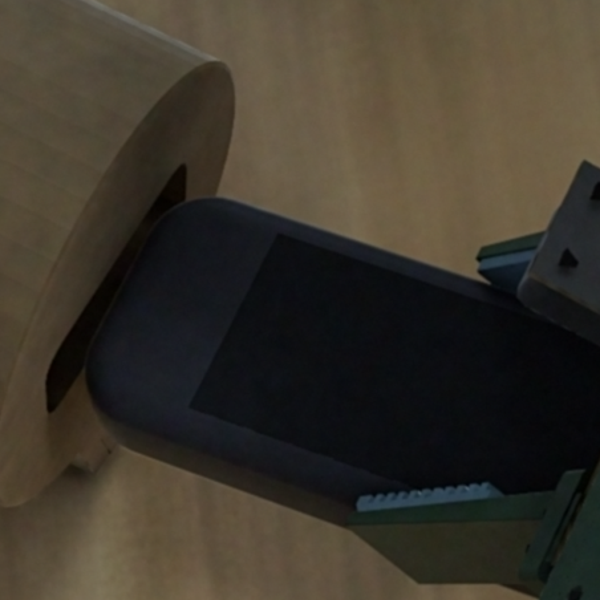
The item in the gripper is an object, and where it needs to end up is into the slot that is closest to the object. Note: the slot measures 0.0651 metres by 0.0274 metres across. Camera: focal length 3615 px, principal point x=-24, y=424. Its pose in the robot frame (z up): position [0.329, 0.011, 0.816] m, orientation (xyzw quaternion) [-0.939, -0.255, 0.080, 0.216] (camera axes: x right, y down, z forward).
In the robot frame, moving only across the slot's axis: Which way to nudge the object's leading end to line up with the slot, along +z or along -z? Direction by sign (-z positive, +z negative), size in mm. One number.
-0.4
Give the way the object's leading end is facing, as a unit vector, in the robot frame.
[-0.99, -0.07, -0.14]
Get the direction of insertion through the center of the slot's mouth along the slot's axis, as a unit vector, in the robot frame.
[-1.00, 0.00, 0.00]
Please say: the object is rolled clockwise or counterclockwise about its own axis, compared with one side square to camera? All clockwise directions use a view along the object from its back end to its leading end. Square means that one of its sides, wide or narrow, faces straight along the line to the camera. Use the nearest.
clockwise
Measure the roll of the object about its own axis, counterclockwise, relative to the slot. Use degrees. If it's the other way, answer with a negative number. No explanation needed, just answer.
3
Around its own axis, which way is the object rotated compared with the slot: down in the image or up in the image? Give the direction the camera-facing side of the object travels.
down
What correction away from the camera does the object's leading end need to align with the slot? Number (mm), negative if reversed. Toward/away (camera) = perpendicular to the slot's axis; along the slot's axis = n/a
0.9
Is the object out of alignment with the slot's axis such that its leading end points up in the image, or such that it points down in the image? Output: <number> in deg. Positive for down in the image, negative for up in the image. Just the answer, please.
7
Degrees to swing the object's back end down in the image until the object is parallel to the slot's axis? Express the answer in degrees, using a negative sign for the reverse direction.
7
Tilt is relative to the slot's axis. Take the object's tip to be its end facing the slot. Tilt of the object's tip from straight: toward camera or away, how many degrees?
Away, 6°
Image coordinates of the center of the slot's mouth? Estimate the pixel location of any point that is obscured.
x=117, y=287
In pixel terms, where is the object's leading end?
x=122, y=304
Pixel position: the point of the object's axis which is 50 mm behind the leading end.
x=320, y=372
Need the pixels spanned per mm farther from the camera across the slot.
1.1
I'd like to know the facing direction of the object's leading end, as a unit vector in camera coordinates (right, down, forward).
[-0.88, -0.32, 0.36]
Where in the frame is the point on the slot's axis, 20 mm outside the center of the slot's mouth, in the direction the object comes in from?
x=192, y=325
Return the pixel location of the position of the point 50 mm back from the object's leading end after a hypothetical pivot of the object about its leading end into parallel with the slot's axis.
x=313, y=400
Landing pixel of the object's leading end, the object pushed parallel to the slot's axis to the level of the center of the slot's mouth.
x=110, y=298
